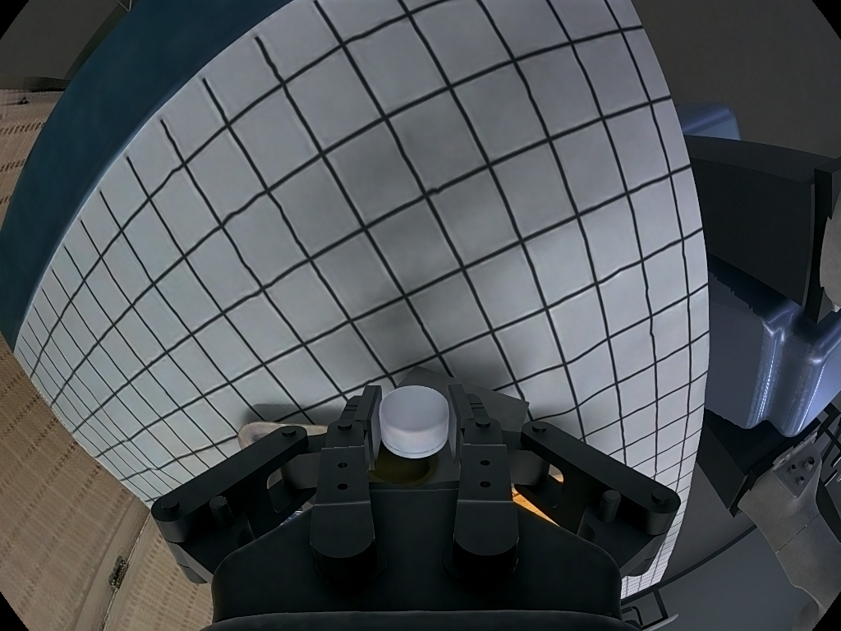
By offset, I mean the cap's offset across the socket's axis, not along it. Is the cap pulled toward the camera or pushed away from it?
pushed
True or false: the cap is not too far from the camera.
False
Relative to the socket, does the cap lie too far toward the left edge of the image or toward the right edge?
It lies too far toward the right edge.
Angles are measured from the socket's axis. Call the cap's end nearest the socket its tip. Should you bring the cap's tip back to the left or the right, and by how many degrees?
The left, 6°
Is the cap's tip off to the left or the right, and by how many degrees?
The right, 6°
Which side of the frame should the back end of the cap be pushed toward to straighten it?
Right
